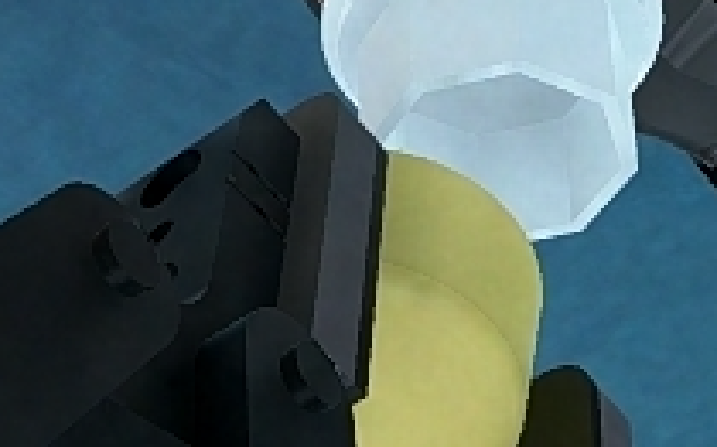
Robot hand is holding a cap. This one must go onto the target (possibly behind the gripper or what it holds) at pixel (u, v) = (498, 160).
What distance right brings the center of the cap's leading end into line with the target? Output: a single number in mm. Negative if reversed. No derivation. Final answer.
11.7
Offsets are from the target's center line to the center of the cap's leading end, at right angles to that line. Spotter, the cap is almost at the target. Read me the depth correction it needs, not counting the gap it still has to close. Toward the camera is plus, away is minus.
+9.2 mm
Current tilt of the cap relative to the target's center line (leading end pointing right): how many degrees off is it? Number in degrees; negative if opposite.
8
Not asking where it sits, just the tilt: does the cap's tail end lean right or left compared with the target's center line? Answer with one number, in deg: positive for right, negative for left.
-8
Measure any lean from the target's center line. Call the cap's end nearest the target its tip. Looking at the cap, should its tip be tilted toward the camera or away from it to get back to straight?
toward
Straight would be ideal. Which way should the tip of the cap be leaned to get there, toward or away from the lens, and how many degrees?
Toward the lens, 12°
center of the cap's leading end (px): [376, 283]
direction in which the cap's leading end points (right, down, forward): [0.15, -0.62, 0.77]
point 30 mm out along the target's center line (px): [514, 425]
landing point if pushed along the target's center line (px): [375, 231]
